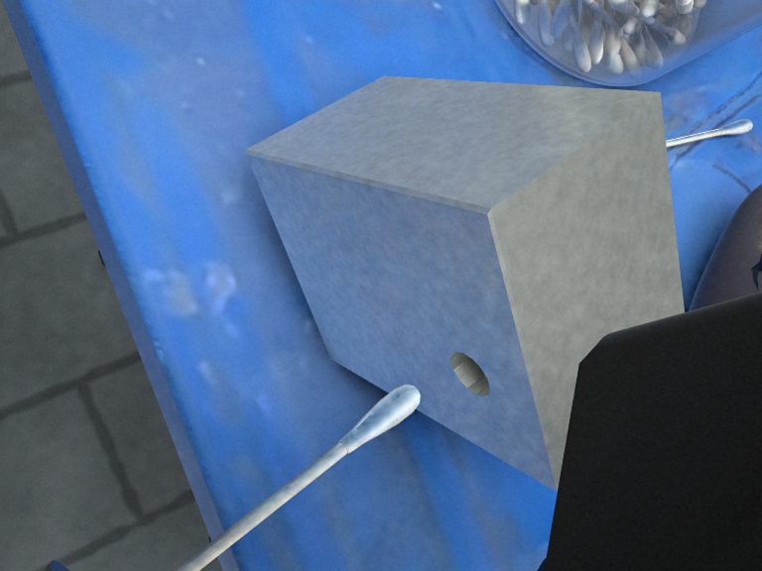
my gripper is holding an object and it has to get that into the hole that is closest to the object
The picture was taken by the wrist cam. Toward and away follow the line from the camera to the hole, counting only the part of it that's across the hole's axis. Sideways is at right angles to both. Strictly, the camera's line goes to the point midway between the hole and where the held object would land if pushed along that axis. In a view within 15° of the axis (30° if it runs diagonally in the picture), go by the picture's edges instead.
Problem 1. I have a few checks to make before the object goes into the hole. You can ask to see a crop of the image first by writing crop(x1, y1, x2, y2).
crop(280, 270, 570, 560)
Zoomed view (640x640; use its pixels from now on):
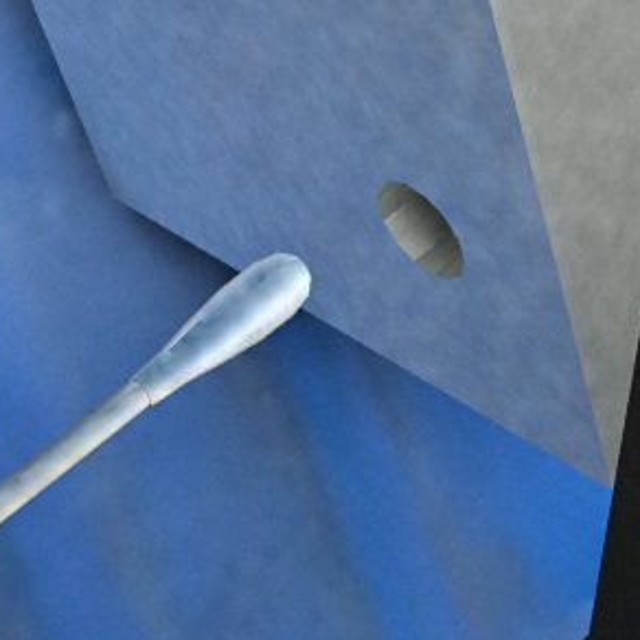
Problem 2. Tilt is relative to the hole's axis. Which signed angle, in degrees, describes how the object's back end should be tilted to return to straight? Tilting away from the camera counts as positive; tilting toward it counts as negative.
+3°
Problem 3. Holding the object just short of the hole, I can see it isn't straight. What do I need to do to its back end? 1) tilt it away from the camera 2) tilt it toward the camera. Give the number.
1
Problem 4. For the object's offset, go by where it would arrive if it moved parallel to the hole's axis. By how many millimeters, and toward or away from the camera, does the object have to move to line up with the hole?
4.9 mm away from the camera.
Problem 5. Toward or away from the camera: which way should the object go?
Away from the camera
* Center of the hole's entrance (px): (419, 230)
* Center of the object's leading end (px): (301, 266)
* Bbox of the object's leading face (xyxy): [282, 243, 321, 289]
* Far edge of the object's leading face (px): (292, 274)
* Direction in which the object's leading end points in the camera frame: [0.73, -0.49, 0.47]
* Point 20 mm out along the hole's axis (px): (221, 389)
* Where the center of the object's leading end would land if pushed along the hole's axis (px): (415, 177)
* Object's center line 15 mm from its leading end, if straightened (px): (137, 395)
